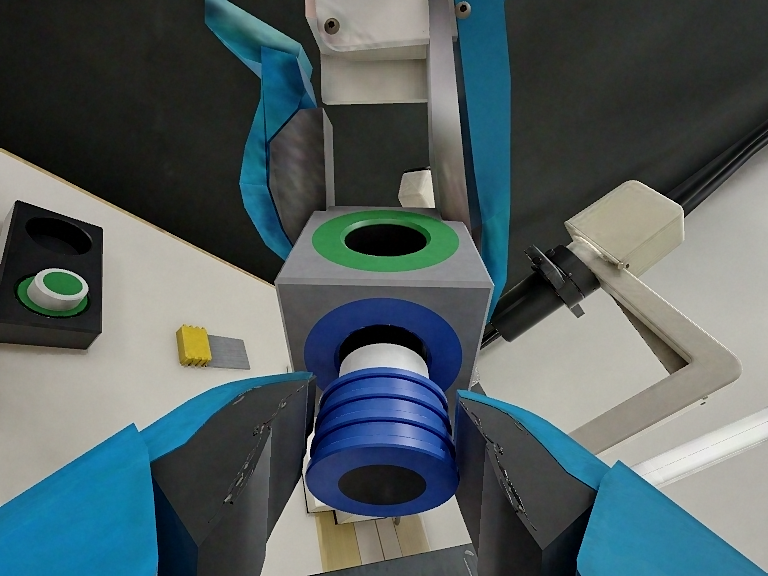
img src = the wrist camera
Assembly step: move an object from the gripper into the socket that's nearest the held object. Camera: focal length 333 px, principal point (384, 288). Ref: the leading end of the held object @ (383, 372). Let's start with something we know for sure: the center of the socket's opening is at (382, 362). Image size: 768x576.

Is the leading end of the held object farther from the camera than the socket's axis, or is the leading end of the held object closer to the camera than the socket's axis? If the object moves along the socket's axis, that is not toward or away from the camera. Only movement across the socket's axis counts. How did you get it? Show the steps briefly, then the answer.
Leading end at (383, 372), socket at (382, 362)
Gap along the axis ≈ 2.7 mm
Pushed straight in, it lands at (384, 367)
Its miss has a component of 5.0 px farther from the camera
Scale that way ≈ 1.92 px/mm
Offset = 5.0 / 1.92 = 2.6 mm
=> farther
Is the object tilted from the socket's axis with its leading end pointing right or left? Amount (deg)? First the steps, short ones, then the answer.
Leading end at (383, 372)
30 mm back along its center line: (382, 453)
If it were straight, that would be at (382, 450)
The difference has a component of 0.6 px right
At about 3.42 px/mm, that's 0.6 / 3.42 = 0.2 mm
Its tail end leans asin(0.2 / 30) = 0° that way
=> 0 degrees
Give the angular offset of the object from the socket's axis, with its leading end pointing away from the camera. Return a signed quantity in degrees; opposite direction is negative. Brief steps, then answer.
If it were straight, the object would be seen about 47° from end-on
It's seen about 50° from end-on
Its tail end leans 50 - 47 = 3° farther from the camera, so its leading end points closer to the camera
=> -3
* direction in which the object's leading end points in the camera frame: [0.01, -0.59, 0.81]
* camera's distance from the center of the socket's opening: 12.6 cm
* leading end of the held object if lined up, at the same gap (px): (382, 367)
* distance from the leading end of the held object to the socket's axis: 2.7 mm
